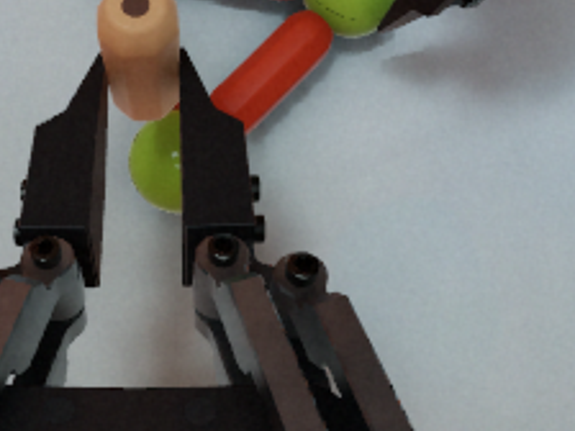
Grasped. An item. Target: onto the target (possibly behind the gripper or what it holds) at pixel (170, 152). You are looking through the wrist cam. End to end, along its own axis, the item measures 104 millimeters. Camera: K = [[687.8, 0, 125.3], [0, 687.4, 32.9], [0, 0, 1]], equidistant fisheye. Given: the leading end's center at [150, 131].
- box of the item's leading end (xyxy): [103, 88, 198, 177]
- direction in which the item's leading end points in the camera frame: [0.08, 0.47, 0.88]
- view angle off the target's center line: 15 deg
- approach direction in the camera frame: [0.25, 0.34, 0.91]

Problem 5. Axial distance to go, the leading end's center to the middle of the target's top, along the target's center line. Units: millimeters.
Unclear at this size: about 0 to 20 mm. A closer look would help.
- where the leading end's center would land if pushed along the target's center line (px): [153, 133]

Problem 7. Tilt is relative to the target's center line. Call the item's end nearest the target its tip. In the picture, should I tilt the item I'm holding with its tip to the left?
No

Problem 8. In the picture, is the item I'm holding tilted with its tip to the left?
Yes

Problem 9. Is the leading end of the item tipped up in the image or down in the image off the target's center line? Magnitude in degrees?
down, 8 deg

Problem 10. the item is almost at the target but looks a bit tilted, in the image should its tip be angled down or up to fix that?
its tip should be angled up.

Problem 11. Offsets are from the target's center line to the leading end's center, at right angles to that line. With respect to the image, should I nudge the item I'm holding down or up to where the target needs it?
down

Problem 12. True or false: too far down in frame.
False
